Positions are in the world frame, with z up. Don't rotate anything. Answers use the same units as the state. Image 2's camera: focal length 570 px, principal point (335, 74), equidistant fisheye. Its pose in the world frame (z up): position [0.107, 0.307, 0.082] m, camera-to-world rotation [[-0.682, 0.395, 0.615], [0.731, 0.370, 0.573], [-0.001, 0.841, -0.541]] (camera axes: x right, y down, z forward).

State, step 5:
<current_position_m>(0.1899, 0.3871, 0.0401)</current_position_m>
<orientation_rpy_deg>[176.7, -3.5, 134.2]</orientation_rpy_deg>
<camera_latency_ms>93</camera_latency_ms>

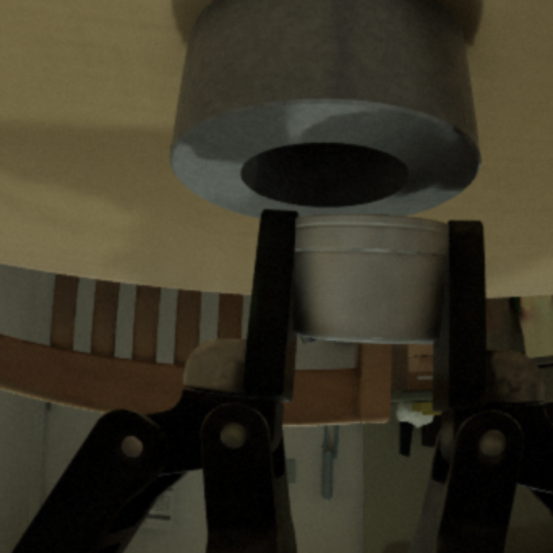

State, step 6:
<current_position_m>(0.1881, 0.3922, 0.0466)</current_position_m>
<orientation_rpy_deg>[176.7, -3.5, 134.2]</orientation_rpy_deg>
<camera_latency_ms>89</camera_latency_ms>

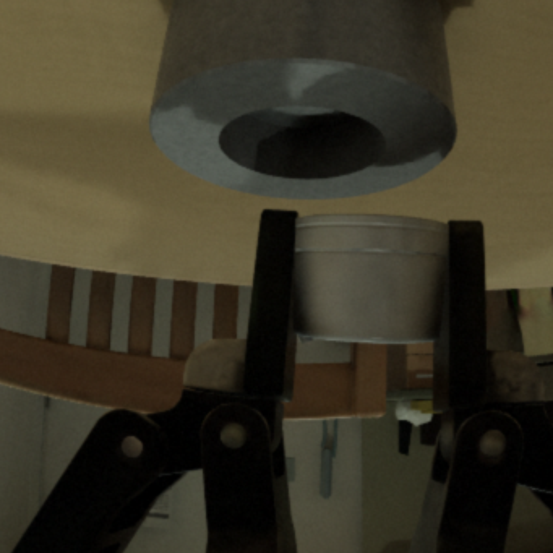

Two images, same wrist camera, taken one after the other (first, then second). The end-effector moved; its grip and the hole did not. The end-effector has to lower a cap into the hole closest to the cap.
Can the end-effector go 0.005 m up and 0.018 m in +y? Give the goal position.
(0.1881, 0.4102, 0.0516)

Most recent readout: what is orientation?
[176.7, -3.5, 134.2]

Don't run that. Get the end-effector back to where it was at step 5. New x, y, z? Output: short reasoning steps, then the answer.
Now at (0.1881, 0.3922, 0.0466)
Move by (0.0018, -0.0051, -0.0065)
x: 0.1881 + 0.0018 = 0.1899
y: 0.3922 - 0.0051 = 0.3871
z: 0.0466 - 0.0065 = 0.0401
Answer: (0.1899, 0.3871, 0.0401)
